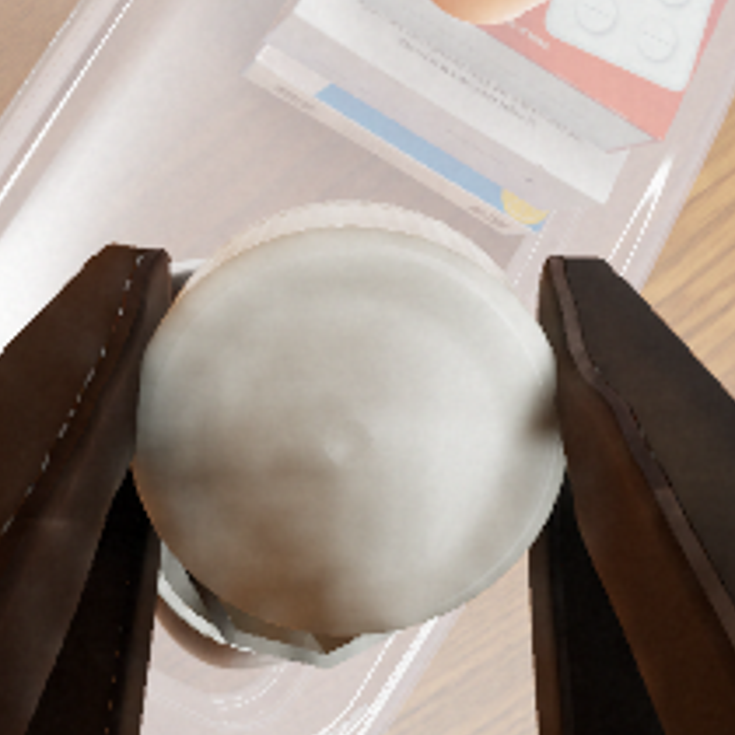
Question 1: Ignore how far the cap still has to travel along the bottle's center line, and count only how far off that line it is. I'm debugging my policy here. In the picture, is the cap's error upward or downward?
Upward
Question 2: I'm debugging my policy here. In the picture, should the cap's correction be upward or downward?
Downward
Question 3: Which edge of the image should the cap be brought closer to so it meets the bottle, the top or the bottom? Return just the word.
bottom
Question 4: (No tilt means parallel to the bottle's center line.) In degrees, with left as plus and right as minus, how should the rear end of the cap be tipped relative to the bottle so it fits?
-13°
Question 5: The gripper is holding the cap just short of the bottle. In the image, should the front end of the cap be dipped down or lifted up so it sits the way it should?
down
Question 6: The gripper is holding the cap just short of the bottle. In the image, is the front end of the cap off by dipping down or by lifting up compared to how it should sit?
up
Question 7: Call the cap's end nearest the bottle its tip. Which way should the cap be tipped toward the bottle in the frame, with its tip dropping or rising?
dropping
